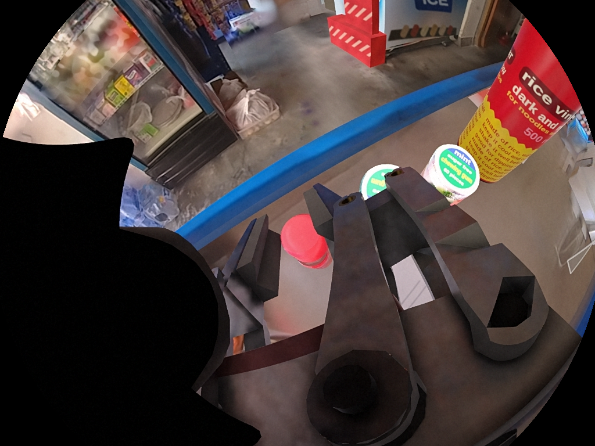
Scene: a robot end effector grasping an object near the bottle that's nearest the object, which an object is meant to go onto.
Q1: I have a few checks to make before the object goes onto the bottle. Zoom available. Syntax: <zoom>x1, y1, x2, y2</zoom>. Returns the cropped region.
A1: <zoom>260, 190, 360, 290</zoom>
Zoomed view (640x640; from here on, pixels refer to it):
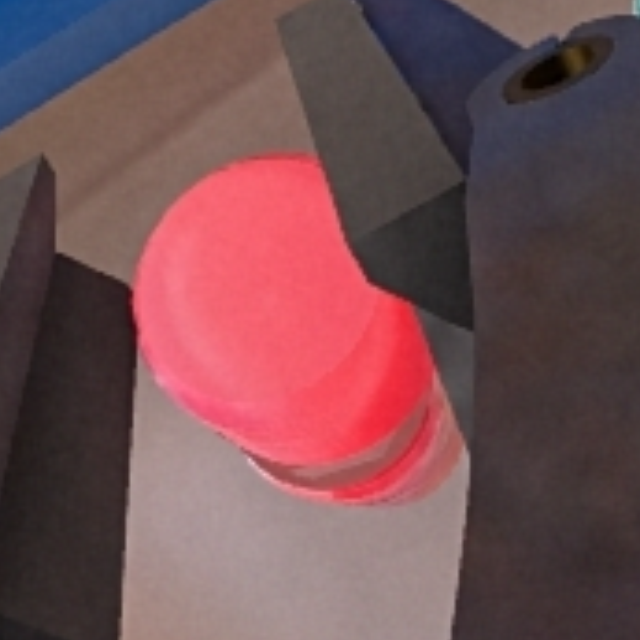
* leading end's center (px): [313, 335]
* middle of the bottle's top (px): [298, 365]
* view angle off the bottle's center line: 12.2°
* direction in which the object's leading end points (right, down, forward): [0.33, 0.37, 0.87]
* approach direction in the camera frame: [0.21, 0.23, 0.95]
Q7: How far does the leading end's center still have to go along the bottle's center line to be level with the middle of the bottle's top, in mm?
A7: Can't tell exactly from nearly end-on: roughly 0 to 11 mm. A look from the side would settle it.
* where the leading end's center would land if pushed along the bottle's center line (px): [318, 339]
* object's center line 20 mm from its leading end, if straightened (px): [280, 305]
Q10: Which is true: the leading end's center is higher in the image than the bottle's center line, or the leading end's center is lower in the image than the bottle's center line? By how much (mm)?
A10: higher, 3 mm
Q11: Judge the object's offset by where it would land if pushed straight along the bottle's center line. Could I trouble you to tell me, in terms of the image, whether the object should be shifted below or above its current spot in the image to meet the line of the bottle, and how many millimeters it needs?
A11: Below, 3 mm
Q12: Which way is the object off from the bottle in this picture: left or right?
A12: right
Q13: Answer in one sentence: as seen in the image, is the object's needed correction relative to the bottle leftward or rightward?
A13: Its needed correction is leftward.
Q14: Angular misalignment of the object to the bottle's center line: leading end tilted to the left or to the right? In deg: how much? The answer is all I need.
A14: right, 7.2°
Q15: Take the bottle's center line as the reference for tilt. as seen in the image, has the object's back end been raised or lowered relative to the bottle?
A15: it's been raised.
